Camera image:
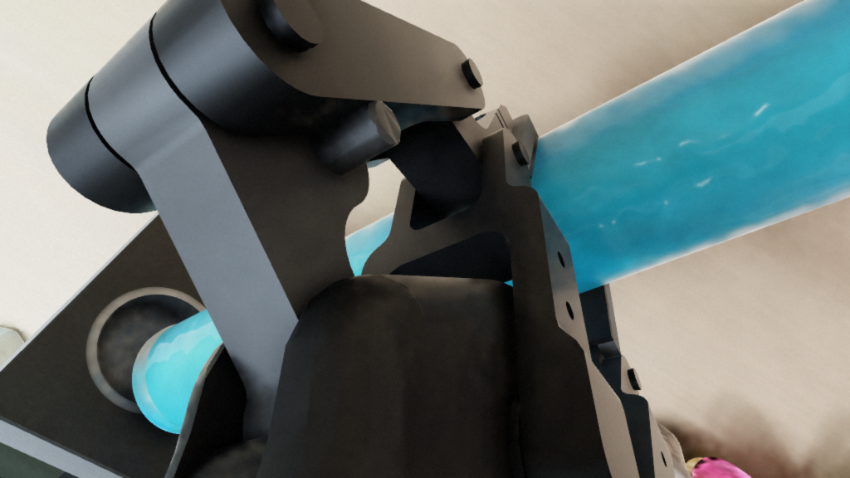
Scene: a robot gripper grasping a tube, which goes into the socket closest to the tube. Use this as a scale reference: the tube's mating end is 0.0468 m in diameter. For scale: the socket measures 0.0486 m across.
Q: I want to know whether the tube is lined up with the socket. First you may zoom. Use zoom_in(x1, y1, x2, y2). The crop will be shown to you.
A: zoom_in(0, 138, 340, 478)
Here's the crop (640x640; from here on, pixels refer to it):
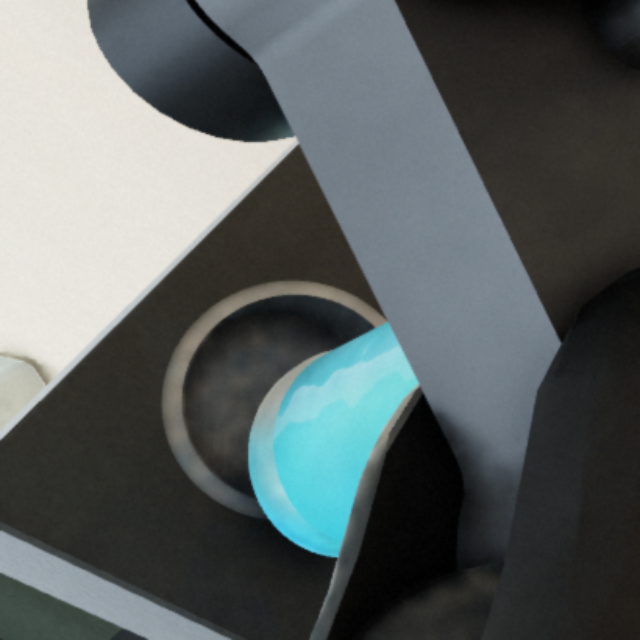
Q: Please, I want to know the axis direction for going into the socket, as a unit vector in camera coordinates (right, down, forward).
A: [-0.78, 0.38, 0.50]
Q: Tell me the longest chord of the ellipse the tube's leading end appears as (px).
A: 203 px
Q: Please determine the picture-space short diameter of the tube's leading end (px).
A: 190 px
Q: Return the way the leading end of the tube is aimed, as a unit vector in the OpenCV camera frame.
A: [-0.83, 0.40, 0.39]
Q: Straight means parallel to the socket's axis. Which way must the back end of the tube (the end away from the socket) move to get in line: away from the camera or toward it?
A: Toward it
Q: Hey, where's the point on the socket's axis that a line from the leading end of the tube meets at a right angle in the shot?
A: x=313, y=389
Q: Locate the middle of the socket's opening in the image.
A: x=303, y=394
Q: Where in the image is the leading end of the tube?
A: x=348, y=452
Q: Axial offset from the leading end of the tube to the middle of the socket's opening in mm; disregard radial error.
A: 4.4 mm
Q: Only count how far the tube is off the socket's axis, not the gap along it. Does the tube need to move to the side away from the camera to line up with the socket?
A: No
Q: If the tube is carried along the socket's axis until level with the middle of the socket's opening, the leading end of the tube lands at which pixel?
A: x=339, y=456
